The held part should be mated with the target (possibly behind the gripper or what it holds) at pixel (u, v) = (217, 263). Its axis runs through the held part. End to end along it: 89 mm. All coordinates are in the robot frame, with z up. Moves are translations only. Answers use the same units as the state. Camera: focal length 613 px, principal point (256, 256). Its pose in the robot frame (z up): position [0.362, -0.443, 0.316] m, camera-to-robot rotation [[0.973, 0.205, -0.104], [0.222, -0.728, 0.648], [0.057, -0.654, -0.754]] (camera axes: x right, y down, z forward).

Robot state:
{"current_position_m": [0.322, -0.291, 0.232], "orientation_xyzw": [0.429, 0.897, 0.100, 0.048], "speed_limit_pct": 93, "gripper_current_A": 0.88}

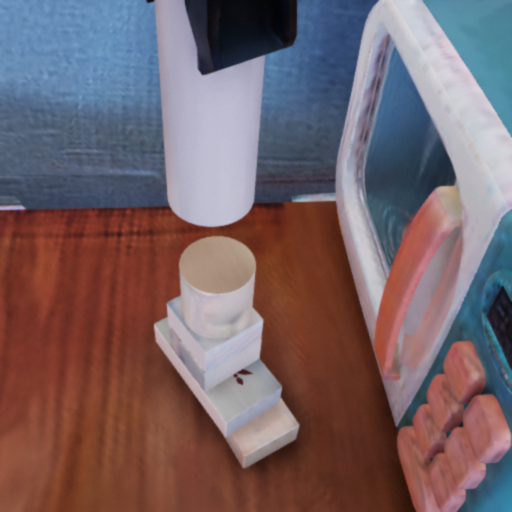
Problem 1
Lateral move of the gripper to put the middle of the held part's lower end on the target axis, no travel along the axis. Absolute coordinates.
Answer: [0.325, -0.292, 0.232]
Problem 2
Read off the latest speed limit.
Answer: 93%
